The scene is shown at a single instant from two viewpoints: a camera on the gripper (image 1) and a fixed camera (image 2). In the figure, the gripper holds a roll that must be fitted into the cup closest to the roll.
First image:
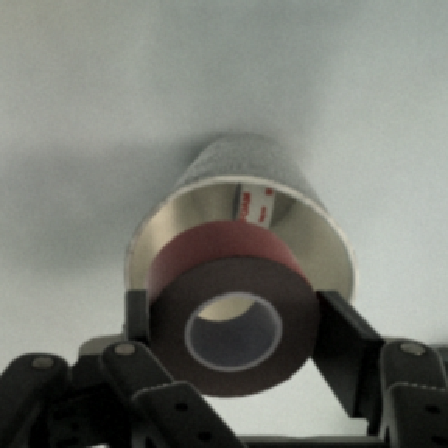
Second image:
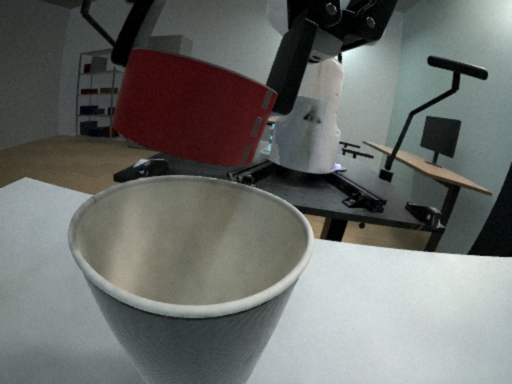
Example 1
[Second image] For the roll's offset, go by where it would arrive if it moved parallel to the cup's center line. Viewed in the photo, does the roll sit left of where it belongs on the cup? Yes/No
Yes

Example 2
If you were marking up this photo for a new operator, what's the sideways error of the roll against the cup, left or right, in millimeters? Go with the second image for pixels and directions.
Left, 4.2 mm

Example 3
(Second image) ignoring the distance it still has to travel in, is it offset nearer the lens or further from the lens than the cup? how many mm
further from the lens, 10.3 mm

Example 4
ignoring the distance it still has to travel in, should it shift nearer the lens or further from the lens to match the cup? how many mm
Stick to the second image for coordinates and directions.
nearer the lens, 10.3 mm

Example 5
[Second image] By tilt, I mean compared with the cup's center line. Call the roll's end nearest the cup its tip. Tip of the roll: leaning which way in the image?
Left
